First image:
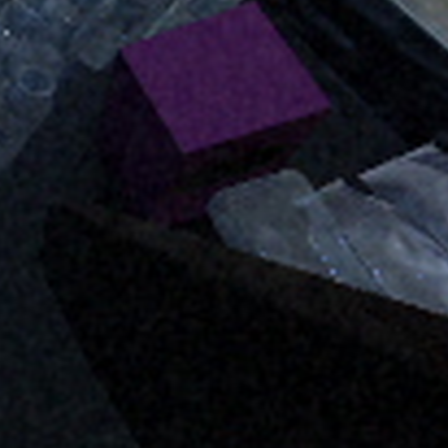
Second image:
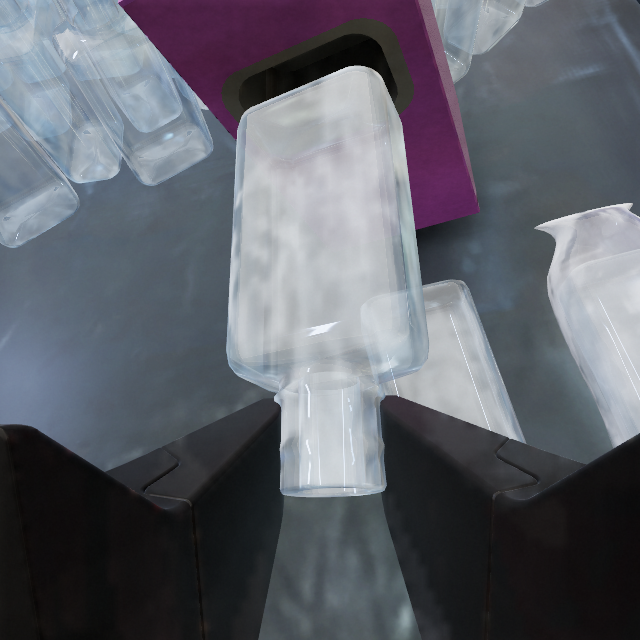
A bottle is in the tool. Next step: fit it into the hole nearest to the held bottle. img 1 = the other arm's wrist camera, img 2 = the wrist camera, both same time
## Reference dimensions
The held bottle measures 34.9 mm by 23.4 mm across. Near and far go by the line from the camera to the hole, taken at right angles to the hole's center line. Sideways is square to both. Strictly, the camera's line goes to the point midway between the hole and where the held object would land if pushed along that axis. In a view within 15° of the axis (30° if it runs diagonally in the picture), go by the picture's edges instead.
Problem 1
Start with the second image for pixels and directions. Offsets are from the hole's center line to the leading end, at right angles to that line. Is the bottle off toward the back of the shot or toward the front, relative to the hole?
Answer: Toward the front

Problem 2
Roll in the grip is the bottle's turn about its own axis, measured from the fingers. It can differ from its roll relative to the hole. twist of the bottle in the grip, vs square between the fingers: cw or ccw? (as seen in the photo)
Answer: ccw

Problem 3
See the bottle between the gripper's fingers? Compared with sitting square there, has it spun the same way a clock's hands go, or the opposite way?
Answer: It has spun the opposite way to a clock's hands, by 25°.
